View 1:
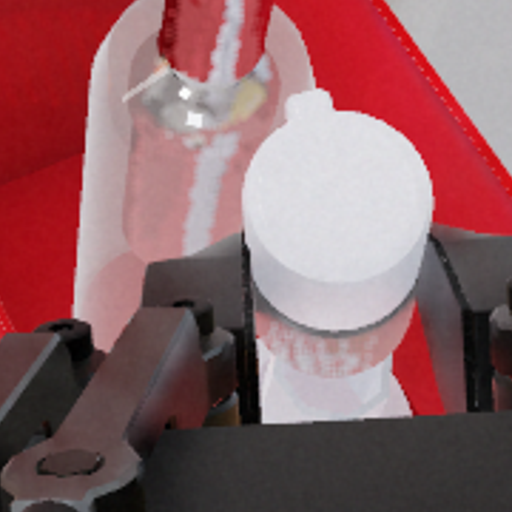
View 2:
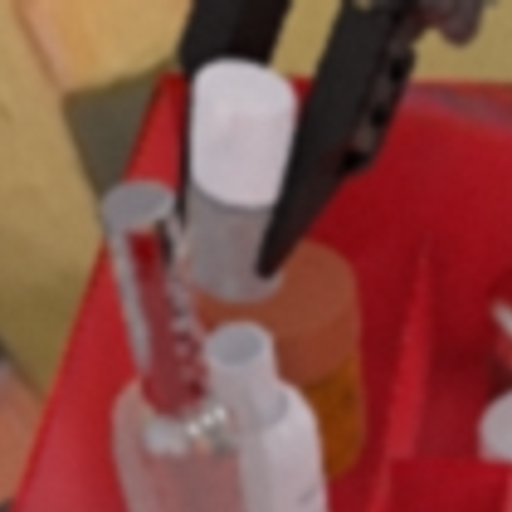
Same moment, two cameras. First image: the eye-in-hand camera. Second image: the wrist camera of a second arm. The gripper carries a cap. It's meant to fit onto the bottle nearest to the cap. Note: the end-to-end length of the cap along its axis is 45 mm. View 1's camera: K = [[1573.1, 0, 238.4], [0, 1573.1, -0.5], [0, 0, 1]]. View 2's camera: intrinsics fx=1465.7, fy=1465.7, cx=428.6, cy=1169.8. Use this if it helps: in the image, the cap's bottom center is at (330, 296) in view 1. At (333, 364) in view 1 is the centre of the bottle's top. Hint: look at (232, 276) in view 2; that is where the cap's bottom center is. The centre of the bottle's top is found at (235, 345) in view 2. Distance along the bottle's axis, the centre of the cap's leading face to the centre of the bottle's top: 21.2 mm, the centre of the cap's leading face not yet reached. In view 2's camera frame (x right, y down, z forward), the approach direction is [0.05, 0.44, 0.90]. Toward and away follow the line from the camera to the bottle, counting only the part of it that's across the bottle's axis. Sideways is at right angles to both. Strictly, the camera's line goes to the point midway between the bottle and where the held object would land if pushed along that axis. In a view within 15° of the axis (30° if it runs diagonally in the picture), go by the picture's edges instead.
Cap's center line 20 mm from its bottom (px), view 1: (333, 255)
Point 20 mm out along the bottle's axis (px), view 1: (354, 306)
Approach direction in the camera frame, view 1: [-0.12, 0.62, 0.78]
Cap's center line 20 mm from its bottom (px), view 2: (238, 195)
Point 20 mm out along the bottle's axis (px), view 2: (223, 274)
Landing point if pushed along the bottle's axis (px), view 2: (245, 352)
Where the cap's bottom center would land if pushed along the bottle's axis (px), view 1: (308, 358)
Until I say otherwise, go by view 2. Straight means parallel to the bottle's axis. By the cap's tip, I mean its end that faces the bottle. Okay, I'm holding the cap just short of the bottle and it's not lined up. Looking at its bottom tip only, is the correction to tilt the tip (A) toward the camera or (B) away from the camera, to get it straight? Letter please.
B
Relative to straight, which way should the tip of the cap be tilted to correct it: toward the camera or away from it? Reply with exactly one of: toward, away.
away
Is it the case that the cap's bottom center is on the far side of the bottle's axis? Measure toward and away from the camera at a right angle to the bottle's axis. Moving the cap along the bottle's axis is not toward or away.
No
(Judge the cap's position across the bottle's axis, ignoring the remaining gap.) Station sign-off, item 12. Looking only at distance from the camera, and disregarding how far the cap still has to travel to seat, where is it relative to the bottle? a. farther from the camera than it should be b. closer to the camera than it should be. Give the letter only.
b
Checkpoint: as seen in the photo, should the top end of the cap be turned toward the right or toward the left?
left
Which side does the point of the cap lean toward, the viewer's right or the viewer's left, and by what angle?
The viewer's left, 14°
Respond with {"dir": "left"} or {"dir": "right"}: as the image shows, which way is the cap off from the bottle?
{"dir": "right"}
